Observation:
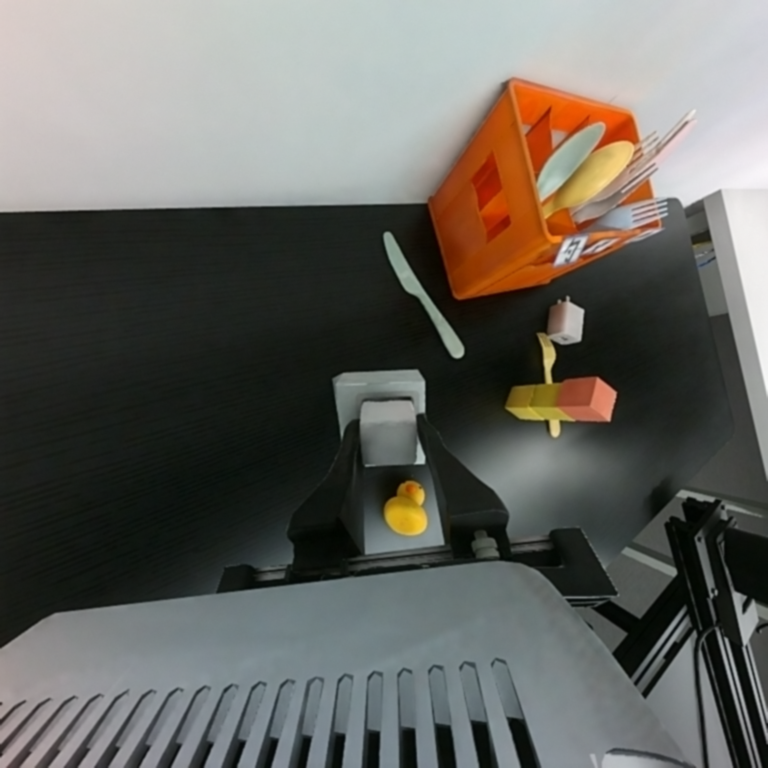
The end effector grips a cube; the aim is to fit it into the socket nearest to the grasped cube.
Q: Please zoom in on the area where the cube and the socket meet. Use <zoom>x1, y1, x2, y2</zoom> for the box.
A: <zoom>320, 360, 420, 460</zoom>
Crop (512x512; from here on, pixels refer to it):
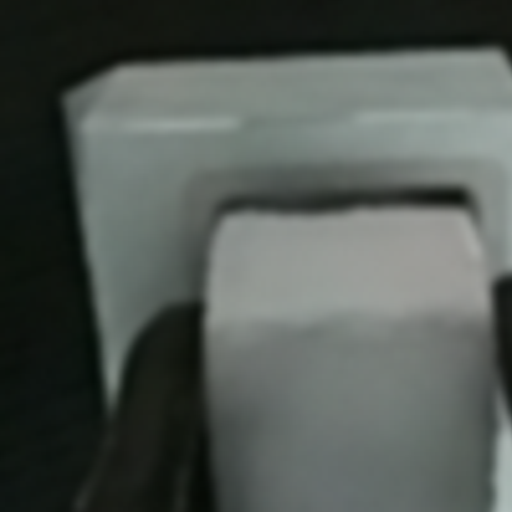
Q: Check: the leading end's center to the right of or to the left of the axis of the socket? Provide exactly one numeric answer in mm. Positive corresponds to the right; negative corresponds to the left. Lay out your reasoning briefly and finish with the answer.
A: Leading end at [343, 314], socket at [348, 311]
Gap along the axis ≈ 4.9 mm
Pushed straight in, it lands at [342, 299]
Its miss has a component of 5.5 px to the left
Scale that way ≈ 7.18 px/mm
Offset = 5.5 / 7.18 = 0.8 mm
Answer: -0.8
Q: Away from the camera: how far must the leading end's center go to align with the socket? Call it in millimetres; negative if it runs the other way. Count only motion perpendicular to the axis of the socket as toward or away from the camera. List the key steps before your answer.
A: Leading end at [343, 314], socket at [348, 311]
Gap along the axis ≈ 4.9 mm
Pushed straight in, it lands at [342, 299]
Its miss has a component of 12.2 px nearer to the camera
Scale that way ≈ 6.6 px/mm
Offset = 12.2 / 6.6 = 1.8 mm
Answer: 1.8
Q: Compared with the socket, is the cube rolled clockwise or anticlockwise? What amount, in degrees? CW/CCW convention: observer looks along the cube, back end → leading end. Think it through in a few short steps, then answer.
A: Across its leading end, its midline runs from [219, 317] to [467, 311]
Matched to the socket, that would run from [219, 319] to [467, 309]
So it's rolled about 1° clockwise
Answer: Clockwise, 1 degree
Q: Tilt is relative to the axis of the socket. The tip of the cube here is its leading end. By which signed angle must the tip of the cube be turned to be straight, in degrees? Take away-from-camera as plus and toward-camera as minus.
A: +5°
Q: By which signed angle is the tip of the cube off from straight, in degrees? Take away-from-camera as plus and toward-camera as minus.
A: -5°
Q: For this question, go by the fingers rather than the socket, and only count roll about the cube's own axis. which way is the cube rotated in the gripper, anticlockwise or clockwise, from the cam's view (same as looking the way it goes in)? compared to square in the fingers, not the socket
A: clockwise
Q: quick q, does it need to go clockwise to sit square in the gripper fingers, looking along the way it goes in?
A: no
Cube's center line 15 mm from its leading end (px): [345, 374]
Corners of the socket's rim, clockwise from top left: [208, 194], [479, 182], [481, 421], [226, 432]
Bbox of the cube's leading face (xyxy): [213, 200, 470, 420]
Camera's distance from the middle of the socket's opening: 17.4 cm
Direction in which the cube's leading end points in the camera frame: [-0.01, -0.35, 0.94]
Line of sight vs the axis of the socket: 25 degrees
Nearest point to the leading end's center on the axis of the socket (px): [349, 326]
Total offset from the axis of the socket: 2.0 mm
